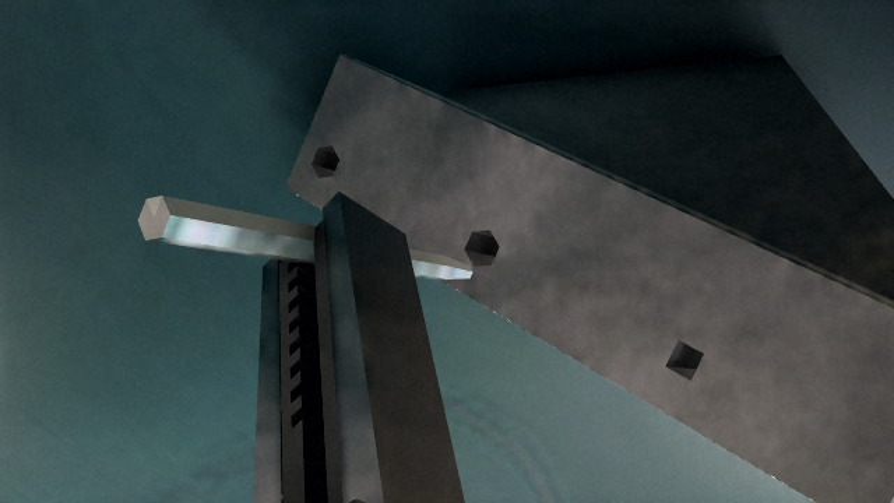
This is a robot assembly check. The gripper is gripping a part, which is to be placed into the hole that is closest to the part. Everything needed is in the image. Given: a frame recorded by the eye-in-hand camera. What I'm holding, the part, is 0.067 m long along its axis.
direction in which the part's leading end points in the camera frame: [0.57, 0.12, 0.81]
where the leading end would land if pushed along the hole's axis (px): (485, 276)
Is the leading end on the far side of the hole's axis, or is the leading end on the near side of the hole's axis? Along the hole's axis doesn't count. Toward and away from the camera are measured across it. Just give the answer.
near side
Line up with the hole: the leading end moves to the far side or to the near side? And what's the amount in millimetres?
2 mm to the far side
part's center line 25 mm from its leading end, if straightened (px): (375, 255)
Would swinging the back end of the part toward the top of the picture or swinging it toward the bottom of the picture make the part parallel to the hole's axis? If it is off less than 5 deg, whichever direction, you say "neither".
neither
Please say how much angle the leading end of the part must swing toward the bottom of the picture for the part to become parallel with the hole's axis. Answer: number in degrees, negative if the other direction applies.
0
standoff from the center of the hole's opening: 6 mm
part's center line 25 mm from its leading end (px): (375, 256)
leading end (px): (467, 272)
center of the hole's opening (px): (481, 248)
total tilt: 0 deg
